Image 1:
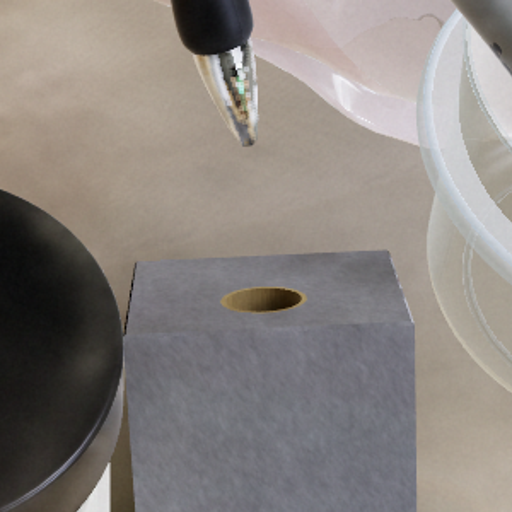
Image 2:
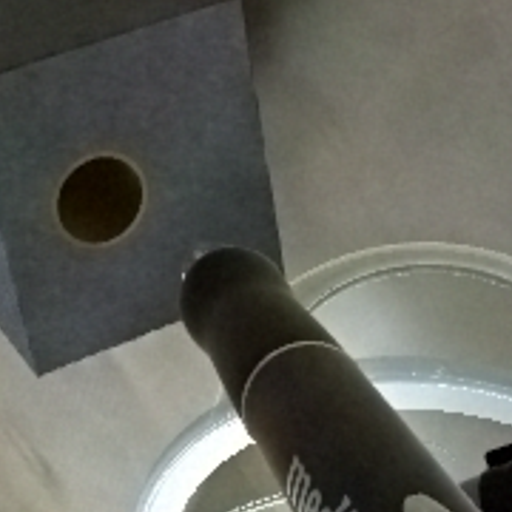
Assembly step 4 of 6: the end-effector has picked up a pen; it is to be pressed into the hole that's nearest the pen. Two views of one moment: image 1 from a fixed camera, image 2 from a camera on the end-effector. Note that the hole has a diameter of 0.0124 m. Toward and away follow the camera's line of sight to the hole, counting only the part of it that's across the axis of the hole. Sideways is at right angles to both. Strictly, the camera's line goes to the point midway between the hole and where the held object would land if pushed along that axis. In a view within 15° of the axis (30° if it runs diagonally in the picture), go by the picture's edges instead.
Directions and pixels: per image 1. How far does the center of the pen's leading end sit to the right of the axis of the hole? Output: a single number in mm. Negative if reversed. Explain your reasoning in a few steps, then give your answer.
Leading end at [248, 143], hole at [263, 299]
Gap along the axis ≈ 25.4 mm
Pushed straight in, it lands at [255, 294]
Its miss has a component of 7.9 px to the left
Scale that way ≈ 6.1 px/mm
Offset = 7.9 / 6.1 = 1.3 mm
Final answer: -1.3
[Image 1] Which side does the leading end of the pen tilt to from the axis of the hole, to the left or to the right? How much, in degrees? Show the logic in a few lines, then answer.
Leading end at [248, 143]
20 mm back along its center line: [216, 29]
If it were straight, that would be at [243, 16]
The difference has a component of 26.6 px to the left
At about 6.47 px/mm, that's 26.6 / 6.47 = 4.1 mm
Its back end leans asin(4.1 / 20) = 12° that way, so its leading end points to the right
Final answer: right, 12°
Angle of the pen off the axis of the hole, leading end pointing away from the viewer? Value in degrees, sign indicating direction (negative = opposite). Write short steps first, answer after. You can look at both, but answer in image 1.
If it were straight, the pen would be seen about 77° from end-on
It's seen about 64° from end-on
Its back end leans 77 - 64 = 13° toward the viewer, so its leading end points away from the viewer
Final answer: 13
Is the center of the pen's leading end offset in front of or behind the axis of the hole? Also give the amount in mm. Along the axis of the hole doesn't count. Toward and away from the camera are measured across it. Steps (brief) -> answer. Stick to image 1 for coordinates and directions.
Image 1: leading end at [248, 143], hole at [263, 299]
Image 2: leading end at [199, 253], hole at [100, 200]
Let g be the gap along the axis, d the offset away from image 1's camera, and s the offset to the right in image 1
s ≈ -1.3 mm
In image 1 it looks 25.1 mm out along the axis: 0.95 g + 0.31 d = 25.1
In image 2 it looks -3.2 mm across the axis (down is positive): -0.84 d + 0.54 s = -3.2
Solving: g = 25.5 mm, d = 3.0 mm
Final answer: behind, 3.0 mm
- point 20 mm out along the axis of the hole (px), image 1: [258, 180]
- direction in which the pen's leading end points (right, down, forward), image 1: [0.23, 0.81, 0.54]
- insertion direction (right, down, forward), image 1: [0.04, 0.94, 0.33]
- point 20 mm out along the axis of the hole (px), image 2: [161, 254]
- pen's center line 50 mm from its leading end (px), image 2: [298, 394]
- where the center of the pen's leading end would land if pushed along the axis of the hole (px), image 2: [118, 185]
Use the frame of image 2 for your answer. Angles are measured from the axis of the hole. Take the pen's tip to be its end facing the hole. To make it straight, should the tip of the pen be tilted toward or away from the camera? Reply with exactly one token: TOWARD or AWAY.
TOWARD
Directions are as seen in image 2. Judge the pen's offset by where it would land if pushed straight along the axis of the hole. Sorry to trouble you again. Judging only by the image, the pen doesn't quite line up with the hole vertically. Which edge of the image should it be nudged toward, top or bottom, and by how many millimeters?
Bottom, 3.2 mm
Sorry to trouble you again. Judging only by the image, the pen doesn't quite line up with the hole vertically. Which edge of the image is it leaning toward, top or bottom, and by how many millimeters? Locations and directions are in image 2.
Top, 3.2 mm
